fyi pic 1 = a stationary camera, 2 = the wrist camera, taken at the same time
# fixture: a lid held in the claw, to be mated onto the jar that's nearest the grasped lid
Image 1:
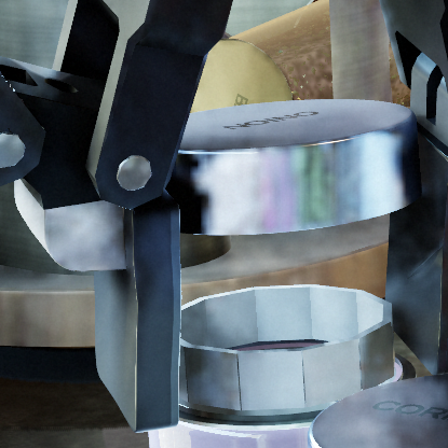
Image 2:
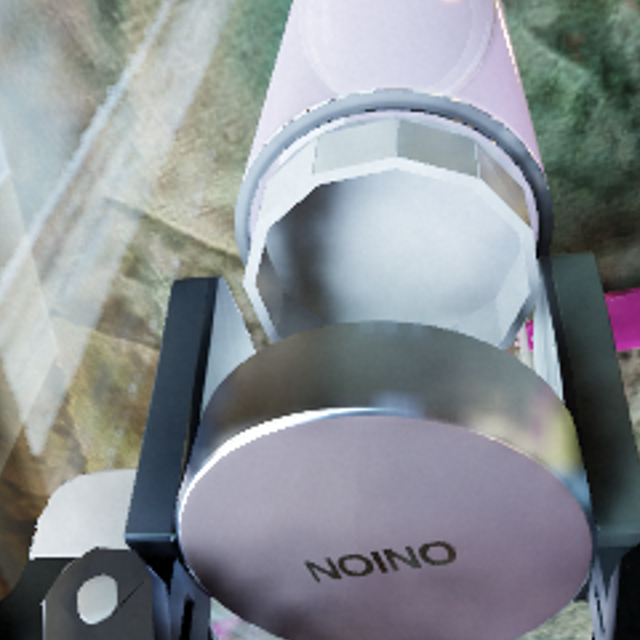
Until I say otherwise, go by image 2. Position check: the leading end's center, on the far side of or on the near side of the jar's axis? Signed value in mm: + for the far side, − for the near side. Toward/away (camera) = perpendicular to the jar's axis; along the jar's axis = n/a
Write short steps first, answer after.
Image 2: leading end at [384, 464], jar at [391, 288]
Image 1: leading end at [279, 203], jar at [276, 317]
Let g be the gap along the axis, d the offset away from image 2's camera, and s the offset to the right in image 2
s ≈ -0.3 mm
In image 2 it looks 20.4 mm out along the axis: 0.64 g + 0.77 d = 20.4
In image 1 it looks 17.3 mm out along the axis: 0.96 g - 0.28 d + 0.06 s = 17.3
Solving: g = 20.7 mm, d = 9.3 mm
Final answer: 9.3
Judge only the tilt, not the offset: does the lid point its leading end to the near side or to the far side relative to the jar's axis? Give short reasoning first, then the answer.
If it were straight, the lid would be seen about 52° from end-on
It's seen about 50° from end-on
Its tail end leans 52 - 50 = 2° to the near side, so its leading end points to the far side
Final answer: far side
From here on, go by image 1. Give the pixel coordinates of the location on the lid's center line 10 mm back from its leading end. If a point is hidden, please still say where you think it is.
[274, 139]
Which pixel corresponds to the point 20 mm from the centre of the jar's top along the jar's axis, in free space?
[268, 194]
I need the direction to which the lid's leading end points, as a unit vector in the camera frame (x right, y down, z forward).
[0.07, 0.97, 0.21]
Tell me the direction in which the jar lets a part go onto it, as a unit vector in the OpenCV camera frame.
[0.05, 0.97, 0.26]
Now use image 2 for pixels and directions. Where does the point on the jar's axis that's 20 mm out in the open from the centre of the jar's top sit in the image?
[389, 406]
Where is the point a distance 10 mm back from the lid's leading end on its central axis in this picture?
[381, 537]
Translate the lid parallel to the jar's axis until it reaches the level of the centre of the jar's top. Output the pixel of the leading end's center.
[387, 341]
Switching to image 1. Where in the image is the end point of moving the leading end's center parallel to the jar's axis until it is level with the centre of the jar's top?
[288, 333]
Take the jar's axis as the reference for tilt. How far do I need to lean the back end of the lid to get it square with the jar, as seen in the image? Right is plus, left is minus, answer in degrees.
2°
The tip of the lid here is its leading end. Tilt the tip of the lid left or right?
Left
